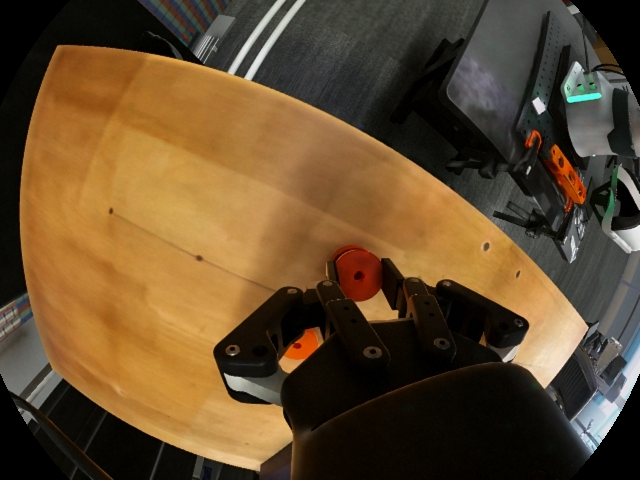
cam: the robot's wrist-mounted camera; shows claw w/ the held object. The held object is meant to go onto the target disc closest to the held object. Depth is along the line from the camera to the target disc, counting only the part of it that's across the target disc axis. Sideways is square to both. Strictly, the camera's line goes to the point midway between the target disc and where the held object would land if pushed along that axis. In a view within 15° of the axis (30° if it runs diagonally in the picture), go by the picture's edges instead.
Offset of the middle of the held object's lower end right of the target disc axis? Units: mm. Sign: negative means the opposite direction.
1
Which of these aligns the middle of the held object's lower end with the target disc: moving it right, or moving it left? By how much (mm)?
Left, 1 mm
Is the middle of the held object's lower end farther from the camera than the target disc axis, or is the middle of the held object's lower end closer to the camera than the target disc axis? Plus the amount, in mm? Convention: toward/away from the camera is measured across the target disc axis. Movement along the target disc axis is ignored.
0 mm
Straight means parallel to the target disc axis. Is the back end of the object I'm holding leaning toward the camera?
Yes.
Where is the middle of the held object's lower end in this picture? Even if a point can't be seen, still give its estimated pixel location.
[357, 274]
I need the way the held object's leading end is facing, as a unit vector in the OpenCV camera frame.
[-0.02, 0.03, 1.00]
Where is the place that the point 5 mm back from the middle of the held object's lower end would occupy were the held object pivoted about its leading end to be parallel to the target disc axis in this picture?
[358, 277]
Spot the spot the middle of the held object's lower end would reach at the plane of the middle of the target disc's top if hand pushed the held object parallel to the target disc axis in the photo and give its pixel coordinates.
[354, 270]
